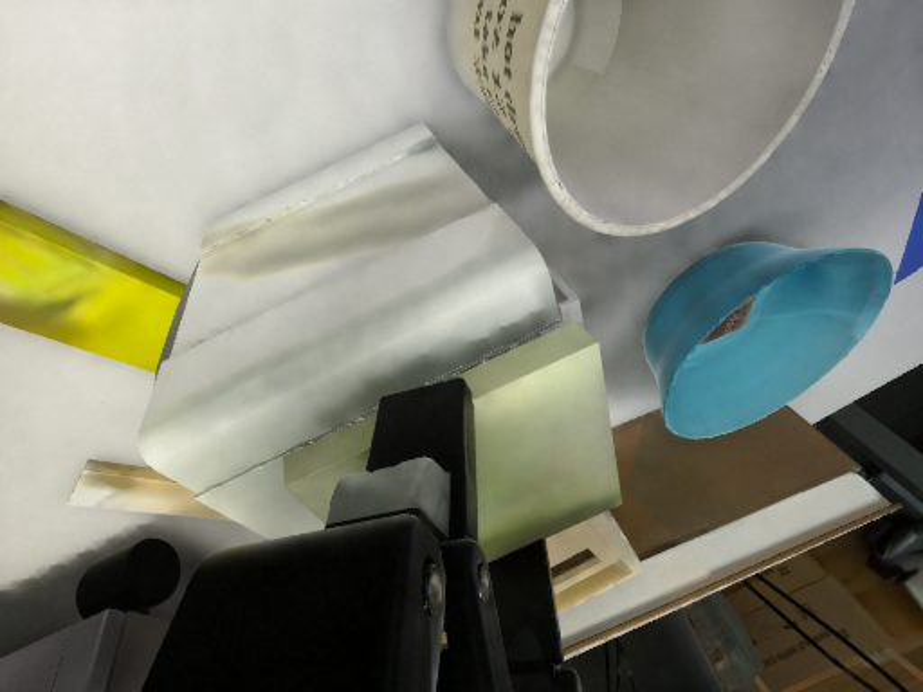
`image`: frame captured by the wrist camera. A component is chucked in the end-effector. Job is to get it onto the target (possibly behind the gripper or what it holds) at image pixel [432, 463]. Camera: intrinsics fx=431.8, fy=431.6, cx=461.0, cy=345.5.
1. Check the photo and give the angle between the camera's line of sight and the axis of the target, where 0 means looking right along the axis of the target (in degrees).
56 degrees
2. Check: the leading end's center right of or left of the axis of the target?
right
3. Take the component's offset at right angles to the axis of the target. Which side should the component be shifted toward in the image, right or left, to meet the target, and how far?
Left, 11 mm
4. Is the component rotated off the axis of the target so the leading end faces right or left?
right
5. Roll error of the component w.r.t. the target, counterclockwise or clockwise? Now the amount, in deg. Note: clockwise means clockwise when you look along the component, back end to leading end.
0 degrees
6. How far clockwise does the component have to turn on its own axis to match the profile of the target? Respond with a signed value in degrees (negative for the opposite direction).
0
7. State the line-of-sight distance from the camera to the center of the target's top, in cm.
14.8 cm
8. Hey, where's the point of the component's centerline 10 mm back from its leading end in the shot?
(482, 498)
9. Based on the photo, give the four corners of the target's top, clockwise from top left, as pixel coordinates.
(180, 492), (581, 300), (606, 443), (330, 574)
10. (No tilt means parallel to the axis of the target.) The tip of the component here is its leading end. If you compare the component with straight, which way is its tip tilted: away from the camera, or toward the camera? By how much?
Away from the camera, 4 degrees
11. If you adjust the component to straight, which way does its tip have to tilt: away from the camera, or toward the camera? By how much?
Toward the camera, 4 degrees
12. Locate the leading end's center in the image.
(472, 470)
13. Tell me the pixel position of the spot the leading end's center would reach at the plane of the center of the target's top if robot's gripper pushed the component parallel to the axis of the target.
(460, 437)
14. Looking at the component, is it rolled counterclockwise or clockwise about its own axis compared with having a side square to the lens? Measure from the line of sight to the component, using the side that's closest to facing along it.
counterclockwise
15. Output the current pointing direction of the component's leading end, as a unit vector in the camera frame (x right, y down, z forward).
[-0.25, -0.58, 0.78]
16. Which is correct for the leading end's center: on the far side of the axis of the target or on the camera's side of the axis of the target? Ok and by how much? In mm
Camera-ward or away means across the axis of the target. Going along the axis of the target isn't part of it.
camera's side, 9 mm
